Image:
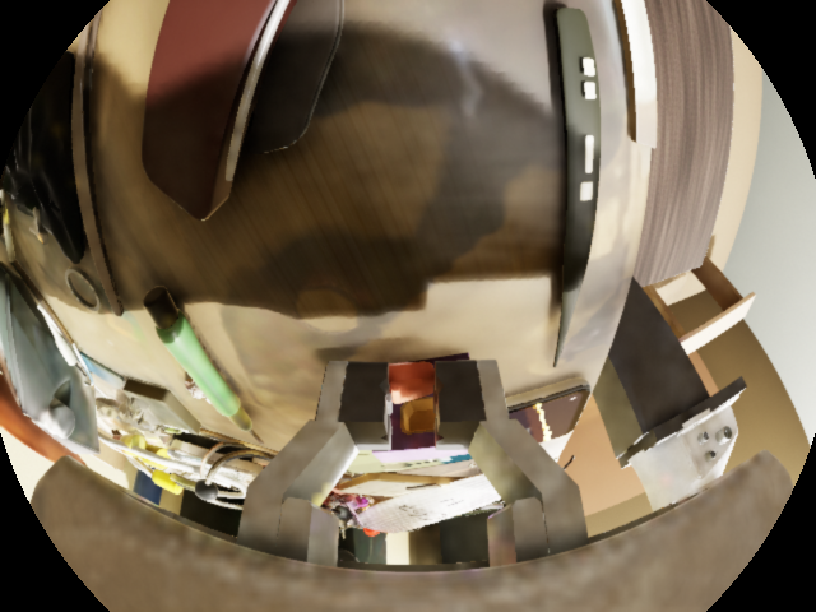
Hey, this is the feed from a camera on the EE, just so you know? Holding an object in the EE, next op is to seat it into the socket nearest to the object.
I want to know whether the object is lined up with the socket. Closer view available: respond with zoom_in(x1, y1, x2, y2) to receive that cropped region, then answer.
zoom_in(350, 340, 490, 480)
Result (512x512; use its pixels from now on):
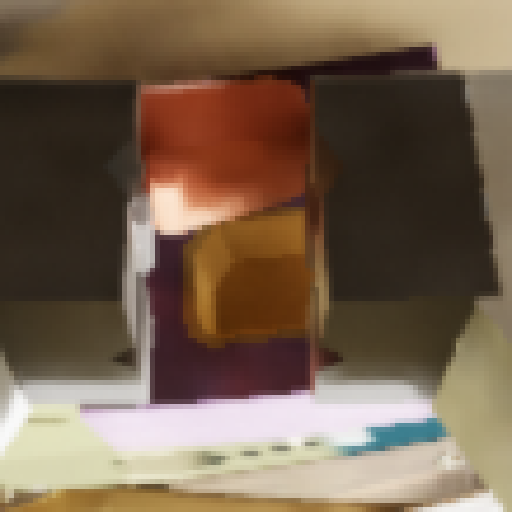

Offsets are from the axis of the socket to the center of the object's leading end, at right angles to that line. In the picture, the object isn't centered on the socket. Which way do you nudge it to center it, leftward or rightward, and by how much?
Rightward, 3 mm

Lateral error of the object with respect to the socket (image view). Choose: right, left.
Left

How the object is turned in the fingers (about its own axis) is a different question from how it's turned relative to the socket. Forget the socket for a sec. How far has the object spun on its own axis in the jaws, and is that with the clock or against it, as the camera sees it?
16 degrees against the clock

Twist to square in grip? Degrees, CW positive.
+16°

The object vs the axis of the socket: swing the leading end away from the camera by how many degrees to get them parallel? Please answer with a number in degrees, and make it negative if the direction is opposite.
-5

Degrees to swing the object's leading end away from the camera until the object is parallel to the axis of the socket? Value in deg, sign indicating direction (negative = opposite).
-5

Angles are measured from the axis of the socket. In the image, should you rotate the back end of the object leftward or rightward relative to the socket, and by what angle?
Leftward, 5°

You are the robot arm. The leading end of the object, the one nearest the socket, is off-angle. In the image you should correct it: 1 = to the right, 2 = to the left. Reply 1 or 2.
1

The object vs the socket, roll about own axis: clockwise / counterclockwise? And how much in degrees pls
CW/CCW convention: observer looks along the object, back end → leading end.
Counterclockwise, 13 degrees

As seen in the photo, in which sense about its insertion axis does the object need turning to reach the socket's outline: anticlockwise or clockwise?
clockwise

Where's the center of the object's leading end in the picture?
[227, 189]

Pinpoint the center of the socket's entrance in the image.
[296, 269]

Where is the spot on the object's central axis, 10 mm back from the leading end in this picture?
[215, 127]

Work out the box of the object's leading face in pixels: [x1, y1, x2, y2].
[144, 141, 311, 240]

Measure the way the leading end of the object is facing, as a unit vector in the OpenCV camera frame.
[0.09, 0.66, 0.74]

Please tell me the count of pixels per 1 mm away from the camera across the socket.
10.1

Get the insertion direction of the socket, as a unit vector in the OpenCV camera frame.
[0.20, 0.69, 0.69]

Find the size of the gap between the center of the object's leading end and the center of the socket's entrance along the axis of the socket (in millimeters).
17 mm

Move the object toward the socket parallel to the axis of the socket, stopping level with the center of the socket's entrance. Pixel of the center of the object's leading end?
[263, 277]
